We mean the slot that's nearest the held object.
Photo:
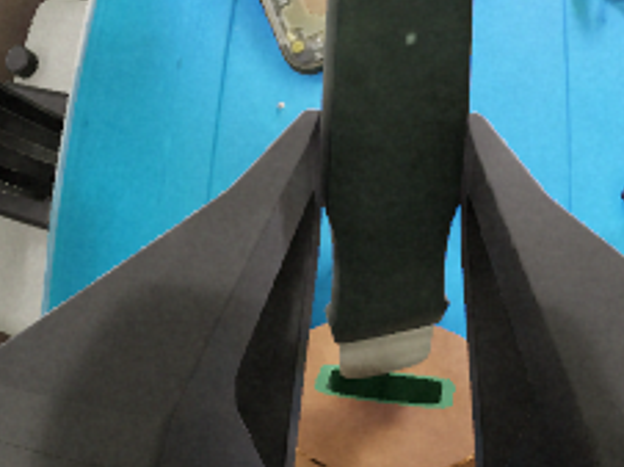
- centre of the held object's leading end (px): (385, 372)
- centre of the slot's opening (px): (384, 386)
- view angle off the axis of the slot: 47°
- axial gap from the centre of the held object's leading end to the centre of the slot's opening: 5.1 mm
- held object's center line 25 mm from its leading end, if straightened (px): (389, 286)
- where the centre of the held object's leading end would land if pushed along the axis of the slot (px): (384, 388)
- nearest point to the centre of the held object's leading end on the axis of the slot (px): (385, 371)

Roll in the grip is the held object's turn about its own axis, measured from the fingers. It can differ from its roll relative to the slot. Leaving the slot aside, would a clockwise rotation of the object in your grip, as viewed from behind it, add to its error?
No

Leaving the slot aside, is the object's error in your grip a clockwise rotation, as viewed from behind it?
No

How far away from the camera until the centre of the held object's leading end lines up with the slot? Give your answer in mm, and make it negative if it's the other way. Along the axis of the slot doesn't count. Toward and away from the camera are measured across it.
+0.6

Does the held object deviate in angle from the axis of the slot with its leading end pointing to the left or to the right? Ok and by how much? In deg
0°

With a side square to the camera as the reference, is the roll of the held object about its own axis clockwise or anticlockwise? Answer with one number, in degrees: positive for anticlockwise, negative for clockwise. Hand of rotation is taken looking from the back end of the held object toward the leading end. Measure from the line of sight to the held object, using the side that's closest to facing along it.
+19

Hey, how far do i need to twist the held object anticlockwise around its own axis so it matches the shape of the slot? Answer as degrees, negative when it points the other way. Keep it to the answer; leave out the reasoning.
-26

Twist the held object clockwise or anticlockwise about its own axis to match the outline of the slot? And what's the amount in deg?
26° clockwise

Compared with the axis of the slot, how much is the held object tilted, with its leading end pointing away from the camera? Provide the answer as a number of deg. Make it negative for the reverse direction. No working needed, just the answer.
+11

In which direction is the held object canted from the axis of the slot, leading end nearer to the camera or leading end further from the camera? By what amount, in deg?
11° further
